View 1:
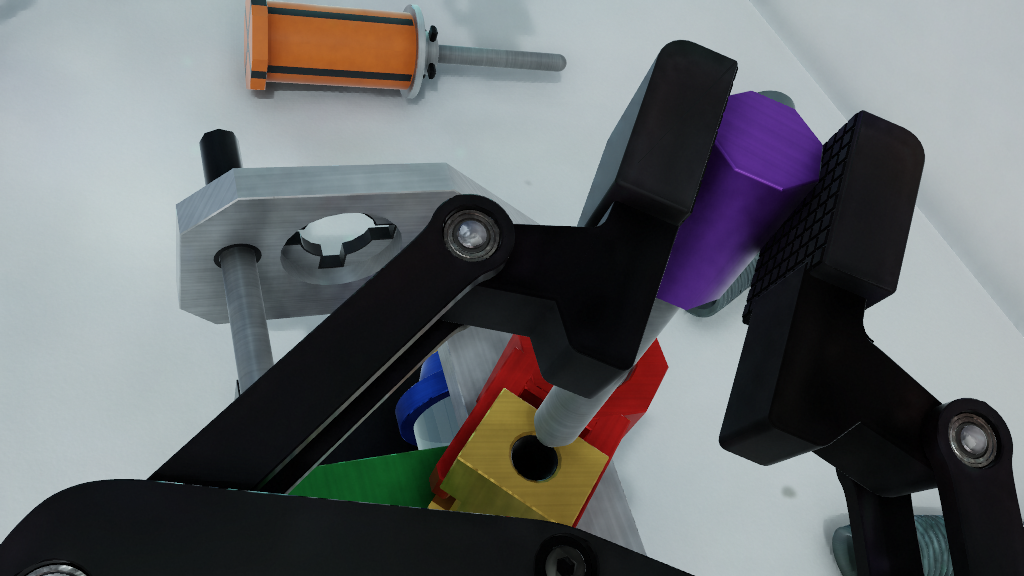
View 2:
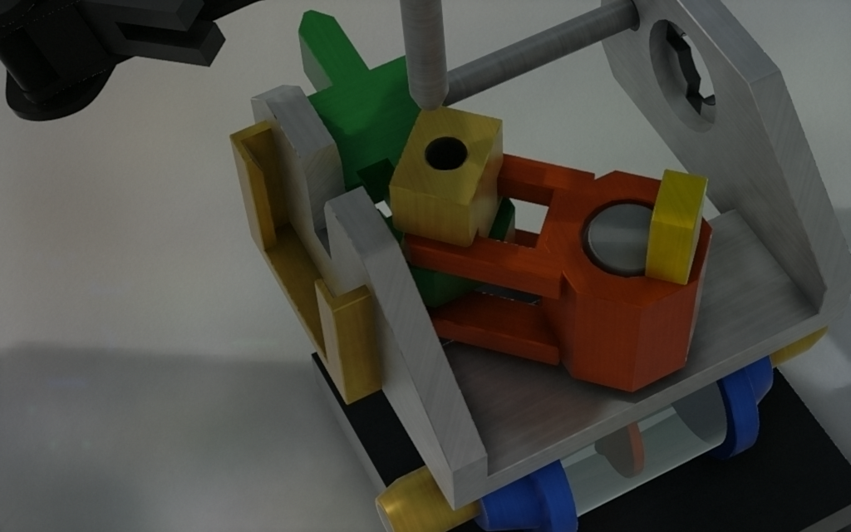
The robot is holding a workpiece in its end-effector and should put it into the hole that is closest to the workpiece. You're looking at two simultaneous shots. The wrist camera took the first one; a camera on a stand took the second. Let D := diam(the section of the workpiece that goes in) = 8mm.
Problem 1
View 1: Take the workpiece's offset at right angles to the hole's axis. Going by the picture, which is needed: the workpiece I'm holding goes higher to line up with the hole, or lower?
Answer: higher
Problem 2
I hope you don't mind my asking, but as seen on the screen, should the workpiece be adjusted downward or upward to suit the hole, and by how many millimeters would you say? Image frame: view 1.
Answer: Upward, 2.5 mm
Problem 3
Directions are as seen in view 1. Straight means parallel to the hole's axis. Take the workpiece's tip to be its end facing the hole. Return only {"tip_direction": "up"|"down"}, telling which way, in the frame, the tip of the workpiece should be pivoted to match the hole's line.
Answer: {"tip_direction": "down"}
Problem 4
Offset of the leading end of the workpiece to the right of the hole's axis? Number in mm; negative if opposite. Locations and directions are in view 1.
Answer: -2.1
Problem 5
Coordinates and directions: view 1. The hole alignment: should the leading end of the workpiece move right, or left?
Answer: Right
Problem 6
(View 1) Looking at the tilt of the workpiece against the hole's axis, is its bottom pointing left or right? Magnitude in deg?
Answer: 1.1° right
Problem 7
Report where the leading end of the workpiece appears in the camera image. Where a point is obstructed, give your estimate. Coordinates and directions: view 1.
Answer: (549, 433)
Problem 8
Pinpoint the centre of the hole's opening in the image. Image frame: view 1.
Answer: (535, 457)
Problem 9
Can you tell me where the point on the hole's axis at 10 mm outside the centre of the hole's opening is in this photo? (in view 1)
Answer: (552, 434)
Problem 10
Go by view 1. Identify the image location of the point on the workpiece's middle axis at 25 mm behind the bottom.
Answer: (599, 365)
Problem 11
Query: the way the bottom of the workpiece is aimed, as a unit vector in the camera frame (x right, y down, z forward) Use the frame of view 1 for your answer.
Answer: [-0.27, 0.53, 0.80]
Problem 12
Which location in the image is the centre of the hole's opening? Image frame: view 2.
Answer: (445, 152)
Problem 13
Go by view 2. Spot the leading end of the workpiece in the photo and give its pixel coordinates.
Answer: (430, 102)
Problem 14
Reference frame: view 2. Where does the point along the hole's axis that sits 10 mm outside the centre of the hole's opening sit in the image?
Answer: (444, 122)
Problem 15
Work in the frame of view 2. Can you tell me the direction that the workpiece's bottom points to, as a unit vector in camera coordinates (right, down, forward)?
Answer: [0.06, 0.56, 0.82]
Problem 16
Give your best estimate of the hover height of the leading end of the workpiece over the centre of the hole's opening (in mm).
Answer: 14.8
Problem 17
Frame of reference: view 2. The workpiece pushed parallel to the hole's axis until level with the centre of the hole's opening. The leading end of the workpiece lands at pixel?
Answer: (432, 146)
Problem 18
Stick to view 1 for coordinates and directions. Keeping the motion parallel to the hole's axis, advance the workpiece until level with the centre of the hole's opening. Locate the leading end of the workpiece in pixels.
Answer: (524, 468)
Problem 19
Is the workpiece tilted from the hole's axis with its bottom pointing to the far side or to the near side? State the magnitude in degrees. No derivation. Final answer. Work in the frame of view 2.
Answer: 0.8° to the near side
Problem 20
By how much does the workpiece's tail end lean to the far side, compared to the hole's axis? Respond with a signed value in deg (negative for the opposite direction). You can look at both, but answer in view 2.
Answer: 0.8
